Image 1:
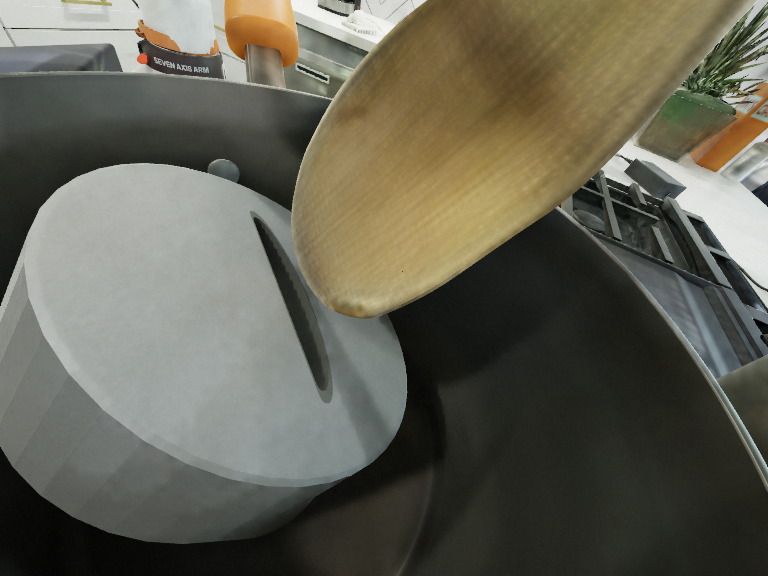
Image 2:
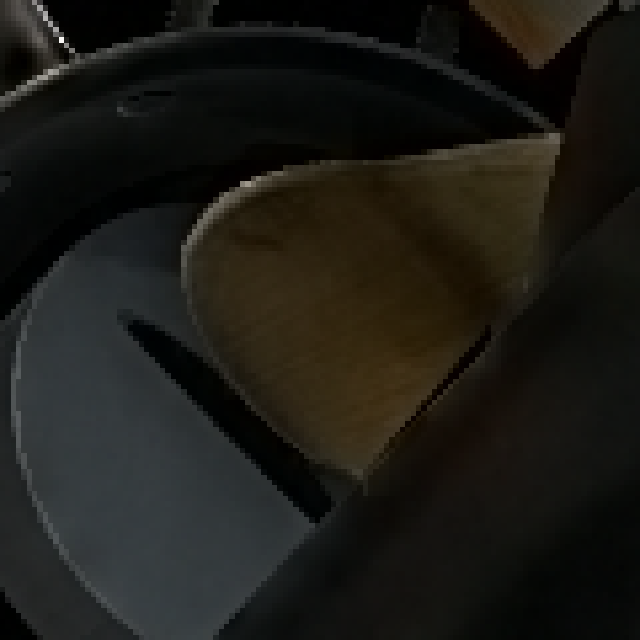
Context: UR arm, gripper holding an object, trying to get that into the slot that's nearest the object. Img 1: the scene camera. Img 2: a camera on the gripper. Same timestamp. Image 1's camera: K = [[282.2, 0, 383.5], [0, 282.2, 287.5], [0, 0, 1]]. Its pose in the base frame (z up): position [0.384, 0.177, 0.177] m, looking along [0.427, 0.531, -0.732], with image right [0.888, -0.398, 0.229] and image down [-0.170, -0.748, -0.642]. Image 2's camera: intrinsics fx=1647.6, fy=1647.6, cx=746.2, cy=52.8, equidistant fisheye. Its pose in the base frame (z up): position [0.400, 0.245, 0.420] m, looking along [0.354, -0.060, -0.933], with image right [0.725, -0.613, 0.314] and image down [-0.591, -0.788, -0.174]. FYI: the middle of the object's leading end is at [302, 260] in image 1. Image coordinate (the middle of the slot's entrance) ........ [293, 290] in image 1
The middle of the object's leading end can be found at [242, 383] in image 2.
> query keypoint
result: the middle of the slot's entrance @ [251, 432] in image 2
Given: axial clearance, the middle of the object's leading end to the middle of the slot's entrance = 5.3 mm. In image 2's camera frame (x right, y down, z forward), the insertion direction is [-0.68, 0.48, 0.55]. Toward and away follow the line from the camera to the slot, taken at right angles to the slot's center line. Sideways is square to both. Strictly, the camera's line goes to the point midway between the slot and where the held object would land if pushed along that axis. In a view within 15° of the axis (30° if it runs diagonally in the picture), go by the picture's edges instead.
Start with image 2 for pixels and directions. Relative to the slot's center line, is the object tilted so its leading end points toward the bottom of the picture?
No
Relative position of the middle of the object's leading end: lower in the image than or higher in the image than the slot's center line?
Higher
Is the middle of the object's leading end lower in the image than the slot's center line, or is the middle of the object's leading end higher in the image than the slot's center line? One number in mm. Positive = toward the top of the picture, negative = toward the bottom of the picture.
8
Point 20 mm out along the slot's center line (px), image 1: [339, 242]
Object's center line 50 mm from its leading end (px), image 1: [445, 130]
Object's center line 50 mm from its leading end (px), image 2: [410, 313]
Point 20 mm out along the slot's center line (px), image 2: [304, 395]
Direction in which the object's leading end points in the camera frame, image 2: [-0.75, 0.36, 0.55]
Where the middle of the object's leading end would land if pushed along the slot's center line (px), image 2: [229, 393]
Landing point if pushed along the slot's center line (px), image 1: [291, 272]
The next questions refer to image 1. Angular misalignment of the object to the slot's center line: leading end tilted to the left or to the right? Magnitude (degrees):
Left, 4.5°
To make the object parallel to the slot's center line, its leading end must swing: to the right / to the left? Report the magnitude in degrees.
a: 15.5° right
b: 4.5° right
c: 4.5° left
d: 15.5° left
b
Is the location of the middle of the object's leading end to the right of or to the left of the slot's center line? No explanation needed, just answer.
Left
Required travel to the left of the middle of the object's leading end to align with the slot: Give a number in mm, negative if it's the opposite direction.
-4
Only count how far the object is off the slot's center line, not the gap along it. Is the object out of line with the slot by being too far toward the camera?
No
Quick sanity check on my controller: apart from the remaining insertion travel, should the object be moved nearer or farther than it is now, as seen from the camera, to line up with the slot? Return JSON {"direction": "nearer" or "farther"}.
{"direction": "nearer"}
